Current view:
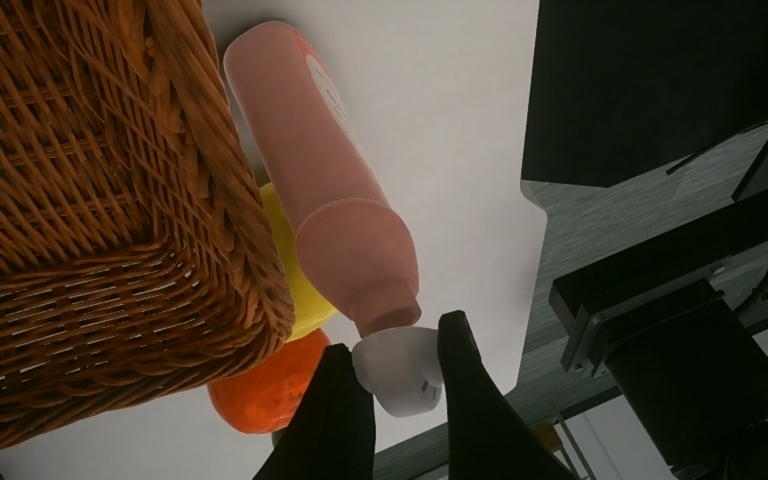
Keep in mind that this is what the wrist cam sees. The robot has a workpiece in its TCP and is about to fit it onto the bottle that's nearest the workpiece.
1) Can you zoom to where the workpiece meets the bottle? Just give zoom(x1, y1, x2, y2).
zoom(310, 270, 490, 450)
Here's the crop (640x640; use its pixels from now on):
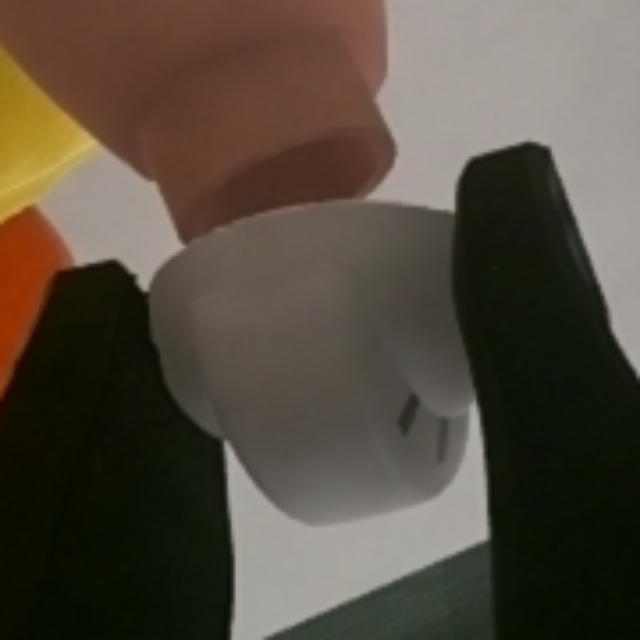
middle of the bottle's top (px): (288, 192)
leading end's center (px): (325, 268)
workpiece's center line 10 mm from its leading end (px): (340, 390)
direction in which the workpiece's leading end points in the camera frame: [-0.10, -0.85, 0.52]
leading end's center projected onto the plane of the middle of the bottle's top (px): (294, 199)

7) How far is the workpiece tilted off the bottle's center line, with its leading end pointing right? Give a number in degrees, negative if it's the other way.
16

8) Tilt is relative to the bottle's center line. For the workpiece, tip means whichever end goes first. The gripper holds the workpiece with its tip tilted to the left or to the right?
The tip is tilted to the right.

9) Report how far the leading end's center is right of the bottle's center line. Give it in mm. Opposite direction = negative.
0.2

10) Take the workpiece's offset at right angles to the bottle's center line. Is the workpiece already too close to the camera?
No

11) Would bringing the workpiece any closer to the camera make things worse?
No
